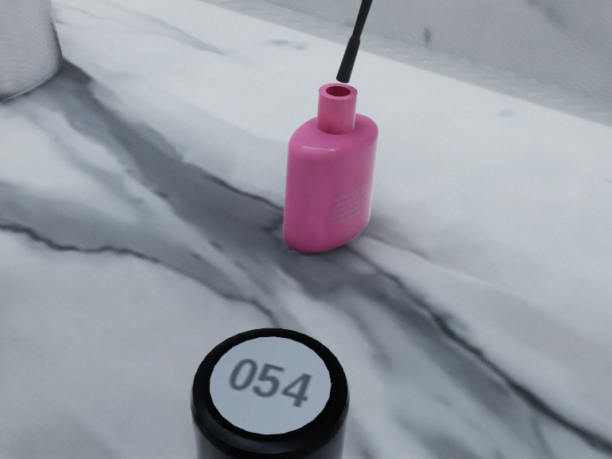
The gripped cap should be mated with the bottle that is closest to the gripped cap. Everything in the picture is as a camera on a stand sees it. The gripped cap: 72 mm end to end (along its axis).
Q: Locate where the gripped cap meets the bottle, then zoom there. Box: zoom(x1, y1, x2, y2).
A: zoom(260, 0, 410, 150)
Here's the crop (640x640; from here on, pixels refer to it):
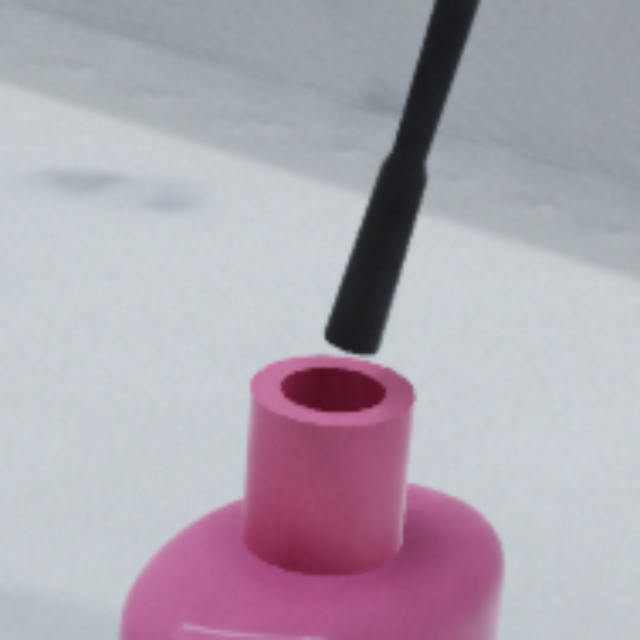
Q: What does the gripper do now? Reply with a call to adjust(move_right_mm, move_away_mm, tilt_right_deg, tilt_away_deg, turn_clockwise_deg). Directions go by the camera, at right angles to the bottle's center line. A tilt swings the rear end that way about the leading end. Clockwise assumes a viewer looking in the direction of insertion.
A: adjust(-1.0, -1.2, -12, 0, 0)
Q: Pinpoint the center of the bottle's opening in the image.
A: (333,389)
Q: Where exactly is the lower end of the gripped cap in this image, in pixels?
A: (351,341)
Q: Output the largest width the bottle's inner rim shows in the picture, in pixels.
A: 106
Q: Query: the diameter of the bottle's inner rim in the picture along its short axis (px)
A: 45
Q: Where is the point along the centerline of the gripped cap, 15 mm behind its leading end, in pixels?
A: (418,125)
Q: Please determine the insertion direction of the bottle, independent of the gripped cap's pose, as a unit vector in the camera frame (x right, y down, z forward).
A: [-0.04, 0.80, 0.60]
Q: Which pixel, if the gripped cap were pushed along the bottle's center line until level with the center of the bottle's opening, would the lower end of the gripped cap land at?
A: (348,383)
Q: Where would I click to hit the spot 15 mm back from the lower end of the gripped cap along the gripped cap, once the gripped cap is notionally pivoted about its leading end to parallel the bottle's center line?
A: (370,116)
